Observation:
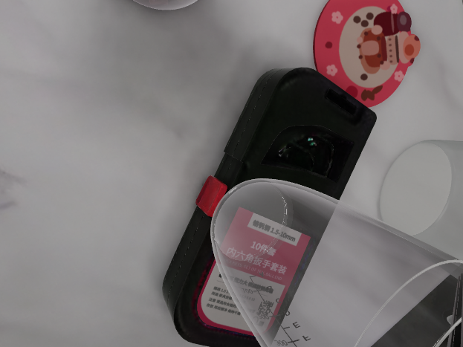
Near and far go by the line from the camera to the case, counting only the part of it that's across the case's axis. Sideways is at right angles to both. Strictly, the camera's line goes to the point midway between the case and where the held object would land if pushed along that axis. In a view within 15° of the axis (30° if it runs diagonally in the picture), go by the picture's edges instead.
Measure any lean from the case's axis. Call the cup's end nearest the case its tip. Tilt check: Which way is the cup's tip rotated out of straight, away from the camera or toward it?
The tip is rotated 4° toward the camera.
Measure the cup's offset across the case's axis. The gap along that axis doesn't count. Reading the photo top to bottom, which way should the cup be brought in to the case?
Toward the top
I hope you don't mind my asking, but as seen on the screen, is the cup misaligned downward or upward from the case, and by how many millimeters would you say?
Downward, 15.7 mm
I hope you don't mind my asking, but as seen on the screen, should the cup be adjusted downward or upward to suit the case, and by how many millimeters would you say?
Upward, 15.7 mm
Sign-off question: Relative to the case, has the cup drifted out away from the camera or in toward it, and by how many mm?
In toward the camera, 21.3 mm
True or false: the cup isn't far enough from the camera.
True
